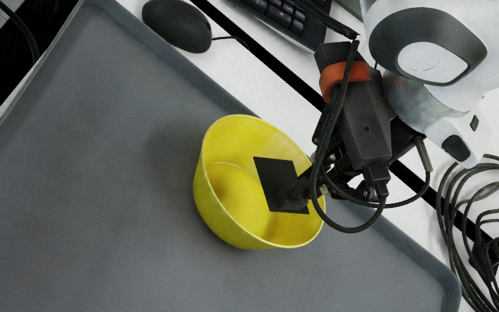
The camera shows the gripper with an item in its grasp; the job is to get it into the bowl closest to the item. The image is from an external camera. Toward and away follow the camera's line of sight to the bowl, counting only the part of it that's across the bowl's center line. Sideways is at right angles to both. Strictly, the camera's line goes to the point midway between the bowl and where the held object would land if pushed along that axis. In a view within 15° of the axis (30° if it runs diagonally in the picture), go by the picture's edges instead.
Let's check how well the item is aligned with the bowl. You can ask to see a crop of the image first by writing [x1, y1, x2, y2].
[110, 42, 380, 312]
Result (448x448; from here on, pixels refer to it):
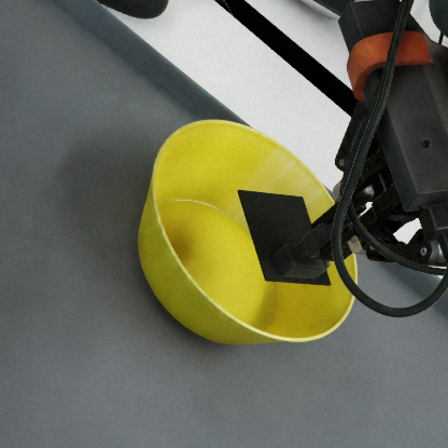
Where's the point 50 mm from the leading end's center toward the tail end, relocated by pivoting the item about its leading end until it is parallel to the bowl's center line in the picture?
x=327, y=202
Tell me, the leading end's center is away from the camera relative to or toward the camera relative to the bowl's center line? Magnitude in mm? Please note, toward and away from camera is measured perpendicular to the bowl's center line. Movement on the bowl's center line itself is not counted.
Away, 2 mm
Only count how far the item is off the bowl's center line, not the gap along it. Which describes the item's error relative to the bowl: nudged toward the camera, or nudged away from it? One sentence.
It's nudged away from the camera.
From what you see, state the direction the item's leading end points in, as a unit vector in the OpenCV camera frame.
[-0.59, 0.50, 0.63]
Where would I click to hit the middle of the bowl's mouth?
x=258, y=226
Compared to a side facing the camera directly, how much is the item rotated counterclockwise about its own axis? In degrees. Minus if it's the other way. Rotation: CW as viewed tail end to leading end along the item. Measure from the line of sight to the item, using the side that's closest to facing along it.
-31
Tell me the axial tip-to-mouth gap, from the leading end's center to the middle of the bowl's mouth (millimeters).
9 mm
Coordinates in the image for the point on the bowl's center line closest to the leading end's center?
x=265, y=220
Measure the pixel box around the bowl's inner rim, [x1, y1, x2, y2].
[156, 122, 354, 337]
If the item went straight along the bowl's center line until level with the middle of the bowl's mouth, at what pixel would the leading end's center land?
x=275, y=244
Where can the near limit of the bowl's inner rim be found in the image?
x=193, y=279
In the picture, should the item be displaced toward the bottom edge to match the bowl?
No
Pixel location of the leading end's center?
x=283, y=238
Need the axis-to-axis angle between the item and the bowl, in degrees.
1 degree
